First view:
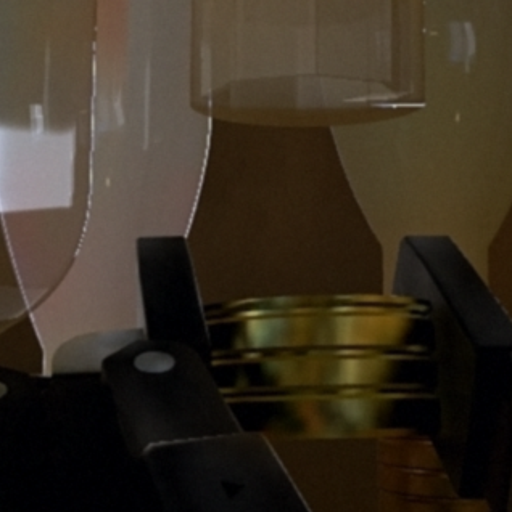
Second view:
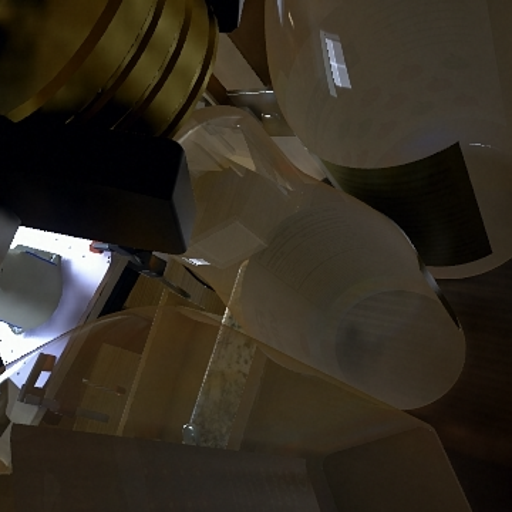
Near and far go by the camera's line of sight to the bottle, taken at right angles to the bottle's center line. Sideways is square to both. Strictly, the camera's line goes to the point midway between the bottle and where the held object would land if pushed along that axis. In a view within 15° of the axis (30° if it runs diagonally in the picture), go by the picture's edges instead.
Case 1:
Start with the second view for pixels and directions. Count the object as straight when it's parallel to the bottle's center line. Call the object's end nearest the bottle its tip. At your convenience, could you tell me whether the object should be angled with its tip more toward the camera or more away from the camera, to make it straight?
Away
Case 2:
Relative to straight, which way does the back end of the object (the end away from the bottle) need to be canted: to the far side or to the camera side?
Camera side
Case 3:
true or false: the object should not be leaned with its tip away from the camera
false
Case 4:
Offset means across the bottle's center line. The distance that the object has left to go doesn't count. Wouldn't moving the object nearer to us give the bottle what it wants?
No
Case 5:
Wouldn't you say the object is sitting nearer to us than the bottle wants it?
Yes
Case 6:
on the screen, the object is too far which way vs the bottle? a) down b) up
b
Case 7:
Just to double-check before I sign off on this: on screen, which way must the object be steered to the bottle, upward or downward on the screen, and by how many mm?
Downward, 3.7 mm
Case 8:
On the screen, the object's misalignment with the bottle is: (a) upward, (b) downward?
(a) upward
